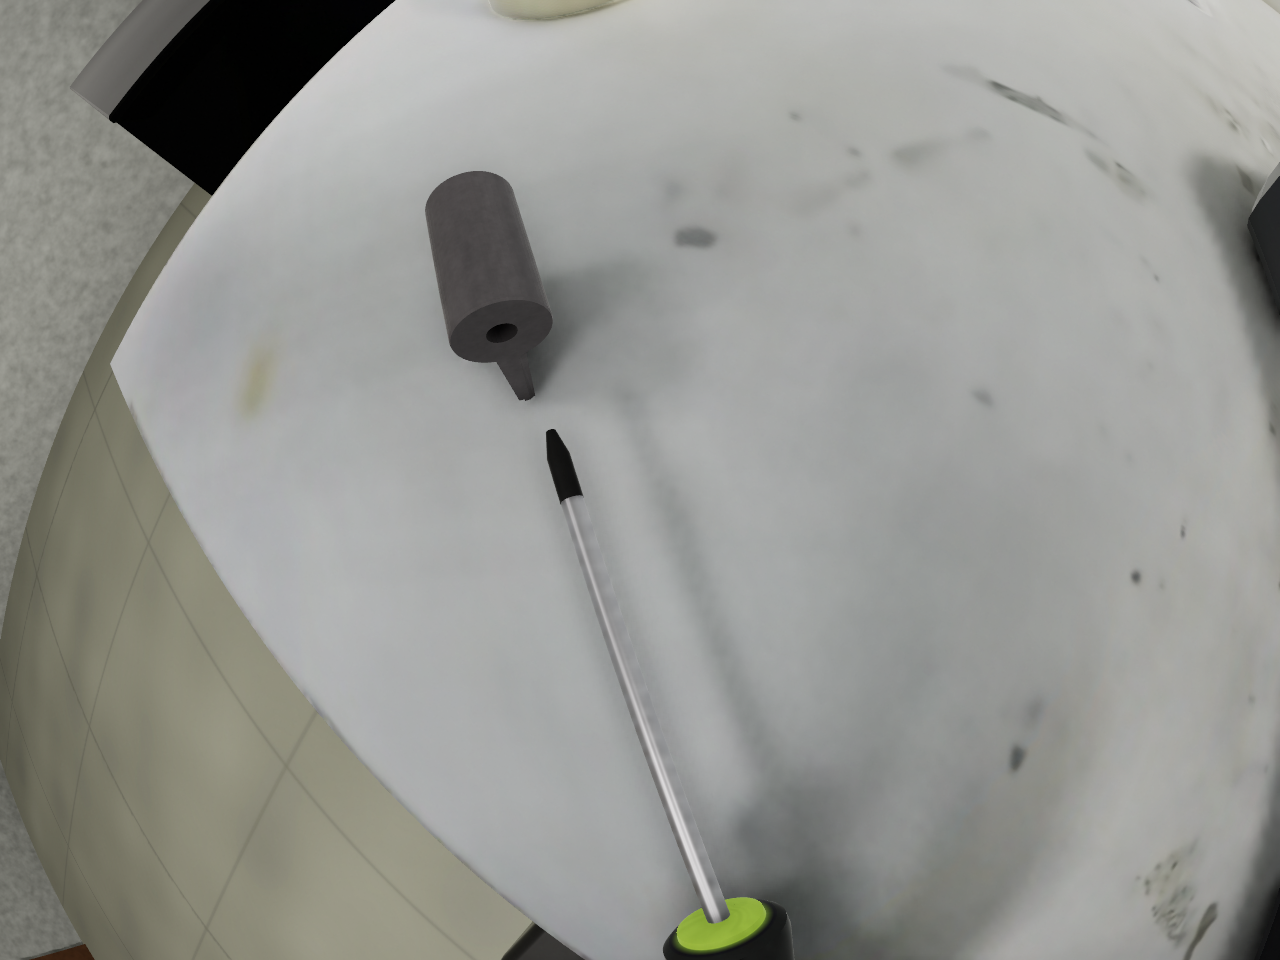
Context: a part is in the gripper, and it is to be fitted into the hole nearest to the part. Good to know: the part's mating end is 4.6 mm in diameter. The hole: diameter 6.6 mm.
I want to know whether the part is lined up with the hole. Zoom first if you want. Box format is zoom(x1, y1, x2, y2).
zoom(370, 290, 740, 660)
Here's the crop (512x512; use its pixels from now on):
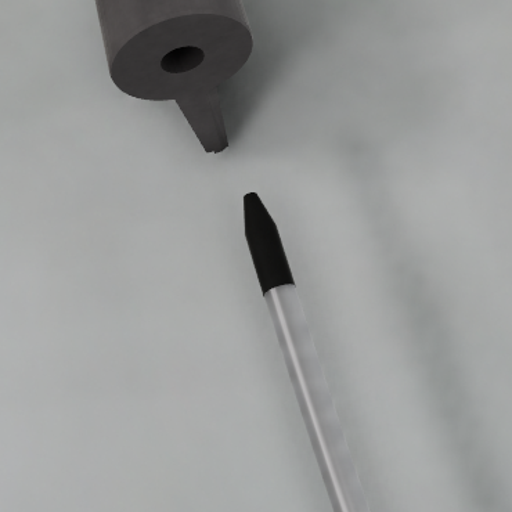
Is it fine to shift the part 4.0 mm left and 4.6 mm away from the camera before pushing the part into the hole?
No. That move goes the wrong way. Move the part 4.0 mm left and 4.6 mm toward the camera. Then push it straight in.
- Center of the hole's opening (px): (182, 59)
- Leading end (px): (249, 192)
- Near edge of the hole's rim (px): (178, 47)
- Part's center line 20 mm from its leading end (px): (290, 325)
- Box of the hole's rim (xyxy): [160, 46, 204, 73]
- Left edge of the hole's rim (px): (160, 66)
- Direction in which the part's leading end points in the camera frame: [-0.32, -0.90, 0.28]
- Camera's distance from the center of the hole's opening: 11.8 cm
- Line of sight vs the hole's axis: 56°
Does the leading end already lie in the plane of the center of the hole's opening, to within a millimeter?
No
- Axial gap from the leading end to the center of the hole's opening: 21.4 mm
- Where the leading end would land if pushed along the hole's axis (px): (212, 68)
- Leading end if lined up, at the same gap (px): (217, 188)
